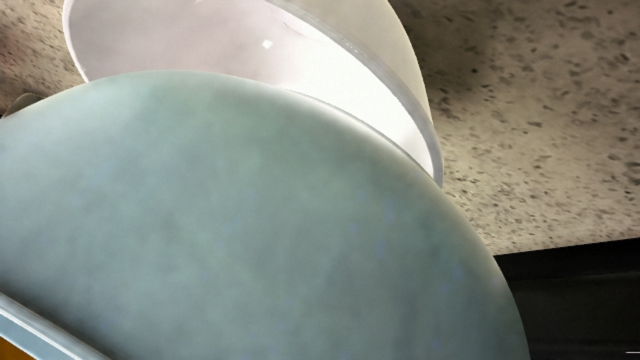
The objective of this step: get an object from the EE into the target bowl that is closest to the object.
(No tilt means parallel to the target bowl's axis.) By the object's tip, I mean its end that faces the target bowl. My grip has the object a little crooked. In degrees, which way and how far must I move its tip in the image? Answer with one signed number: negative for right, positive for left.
6°

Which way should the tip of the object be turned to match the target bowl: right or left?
Left

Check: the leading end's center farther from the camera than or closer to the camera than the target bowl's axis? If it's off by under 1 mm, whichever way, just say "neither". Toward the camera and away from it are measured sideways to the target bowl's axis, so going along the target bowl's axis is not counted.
closer

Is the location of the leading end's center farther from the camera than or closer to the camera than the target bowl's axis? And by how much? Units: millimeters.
closer, 13.3 mm

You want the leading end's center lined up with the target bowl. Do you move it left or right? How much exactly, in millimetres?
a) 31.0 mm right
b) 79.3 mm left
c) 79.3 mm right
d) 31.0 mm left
d

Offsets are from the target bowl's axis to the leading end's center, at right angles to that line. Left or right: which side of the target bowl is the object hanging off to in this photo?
right
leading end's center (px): [329, 182]
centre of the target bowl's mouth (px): [247, 121]
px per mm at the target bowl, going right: 3.2
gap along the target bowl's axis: 12.4 mm
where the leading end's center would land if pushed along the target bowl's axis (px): [345, 148]
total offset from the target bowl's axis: 33.7 mm
